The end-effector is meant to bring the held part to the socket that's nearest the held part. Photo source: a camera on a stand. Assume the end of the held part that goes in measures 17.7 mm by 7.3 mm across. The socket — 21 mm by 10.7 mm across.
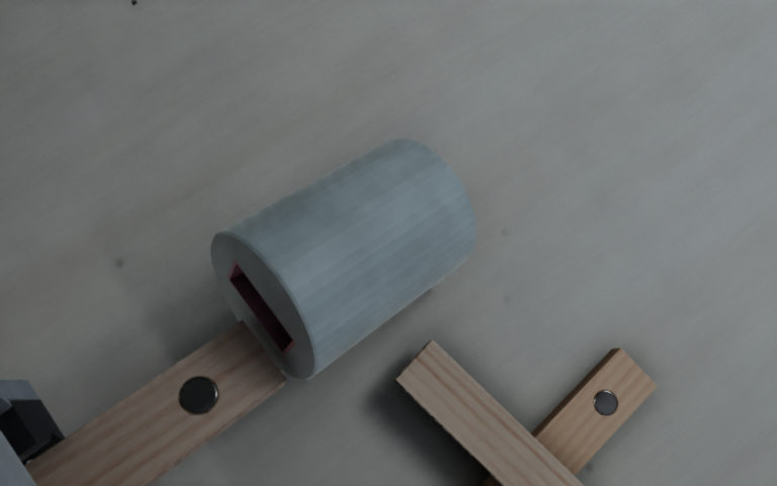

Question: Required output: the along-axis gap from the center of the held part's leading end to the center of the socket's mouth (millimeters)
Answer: 2 mm

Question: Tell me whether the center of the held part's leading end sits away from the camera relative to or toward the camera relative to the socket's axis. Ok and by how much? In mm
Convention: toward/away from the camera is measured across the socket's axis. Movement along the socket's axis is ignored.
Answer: away, 9 mm

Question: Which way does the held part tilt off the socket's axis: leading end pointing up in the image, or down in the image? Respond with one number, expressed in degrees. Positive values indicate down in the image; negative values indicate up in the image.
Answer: -1

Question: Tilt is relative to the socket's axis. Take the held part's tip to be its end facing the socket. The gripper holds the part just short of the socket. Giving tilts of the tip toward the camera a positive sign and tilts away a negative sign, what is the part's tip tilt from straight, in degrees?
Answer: +7°

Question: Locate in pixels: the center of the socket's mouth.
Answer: (260, 308)

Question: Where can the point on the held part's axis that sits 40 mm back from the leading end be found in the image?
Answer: (104, 466)

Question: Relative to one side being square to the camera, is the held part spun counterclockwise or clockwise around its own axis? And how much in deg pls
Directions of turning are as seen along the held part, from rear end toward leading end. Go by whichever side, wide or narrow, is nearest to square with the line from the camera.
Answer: counterclockwise, 10°

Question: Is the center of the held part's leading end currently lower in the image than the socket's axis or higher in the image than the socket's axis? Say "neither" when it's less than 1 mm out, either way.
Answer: lower

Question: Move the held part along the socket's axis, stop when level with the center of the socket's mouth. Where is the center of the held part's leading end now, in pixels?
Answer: (270, 347)

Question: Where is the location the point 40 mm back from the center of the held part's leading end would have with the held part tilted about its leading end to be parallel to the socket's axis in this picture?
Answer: (102, 464)

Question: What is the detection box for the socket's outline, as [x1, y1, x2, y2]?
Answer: [229, 262, 293, 352]

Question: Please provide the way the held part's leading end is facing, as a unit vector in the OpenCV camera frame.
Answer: [0.75, -0.52, 0.42]

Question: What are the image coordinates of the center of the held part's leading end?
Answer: (263, 352)

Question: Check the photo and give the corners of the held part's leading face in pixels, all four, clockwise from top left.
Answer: (242, 319), (287, 379), (285, 385), (241, 327)

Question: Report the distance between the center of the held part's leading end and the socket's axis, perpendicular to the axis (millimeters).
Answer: 13 mm
